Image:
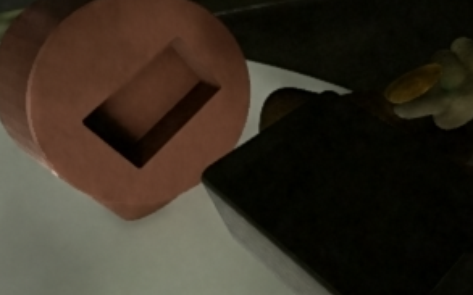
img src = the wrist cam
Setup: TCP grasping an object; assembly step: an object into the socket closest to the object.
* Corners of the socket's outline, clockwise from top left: (80, 122), (178, 34), (222, 87), (139, 170)
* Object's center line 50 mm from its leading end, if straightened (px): (397, 211)

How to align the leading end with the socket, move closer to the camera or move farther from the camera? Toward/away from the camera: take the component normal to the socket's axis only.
Farther

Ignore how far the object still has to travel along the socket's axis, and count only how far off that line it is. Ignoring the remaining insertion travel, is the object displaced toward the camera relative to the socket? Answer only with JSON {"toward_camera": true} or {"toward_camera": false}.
{"toward_camera": true}

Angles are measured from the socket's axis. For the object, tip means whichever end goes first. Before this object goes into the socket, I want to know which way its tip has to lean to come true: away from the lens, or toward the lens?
Away from the lens

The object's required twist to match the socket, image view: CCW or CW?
CCW

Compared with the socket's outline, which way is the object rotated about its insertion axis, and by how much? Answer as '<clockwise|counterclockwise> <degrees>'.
clockwise 12
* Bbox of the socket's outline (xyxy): [80, 34, 222, 170]

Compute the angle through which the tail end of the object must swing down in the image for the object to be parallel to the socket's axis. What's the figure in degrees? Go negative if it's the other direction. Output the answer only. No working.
-10

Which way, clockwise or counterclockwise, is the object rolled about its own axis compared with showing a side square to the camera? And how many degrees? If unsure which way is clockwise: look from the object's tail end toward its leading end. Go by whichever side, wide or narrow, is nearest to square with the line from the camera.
Clockwise, 23 degrees
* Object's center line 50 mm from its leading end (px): (390, 241)
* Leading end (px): (278, 159)
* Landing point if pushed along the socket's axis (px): (144, 101)
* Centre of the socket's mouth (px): (158, 102)
